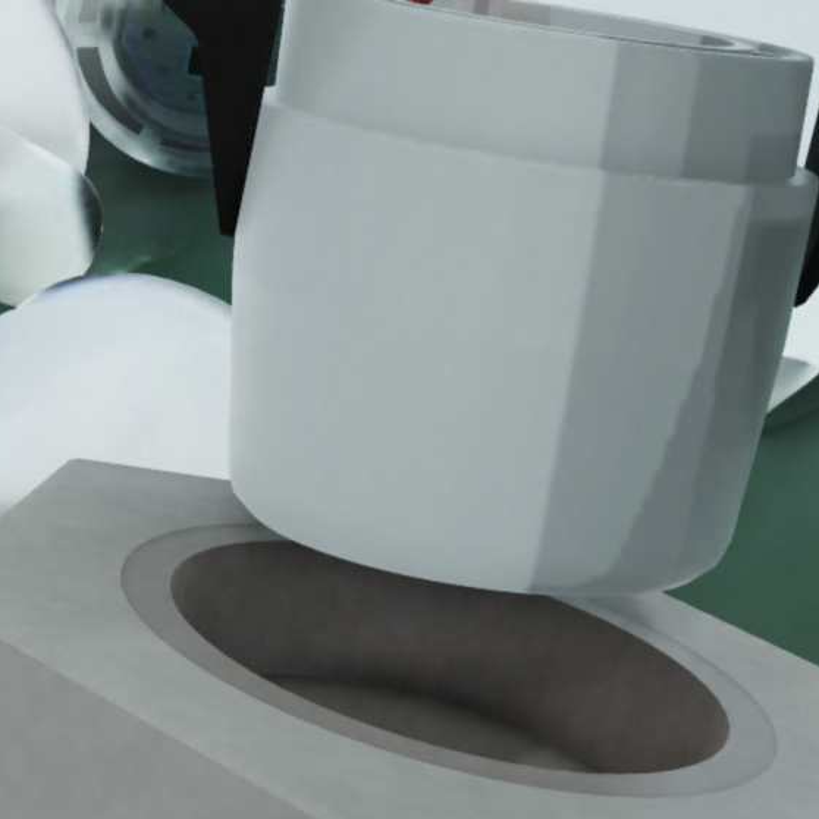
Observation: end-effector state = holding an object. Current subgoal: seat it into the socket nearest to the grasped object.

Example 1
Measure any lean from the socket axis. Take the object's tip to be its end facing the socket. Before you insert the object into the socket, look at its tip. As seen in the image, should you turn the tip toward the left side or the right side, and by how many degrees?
The left side, 7 degrees
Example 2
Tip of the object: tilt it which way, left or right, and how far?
7° to the left
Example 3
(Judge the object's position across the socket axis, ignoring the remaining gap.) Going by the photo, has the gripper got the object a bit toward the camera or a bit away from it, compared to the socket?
A bit away from the camera, 23 mm.
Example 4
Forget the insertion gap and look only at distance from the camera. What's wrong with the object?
Too far from the camera.
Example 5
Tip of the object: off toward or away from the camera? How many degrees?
Toward, 2°
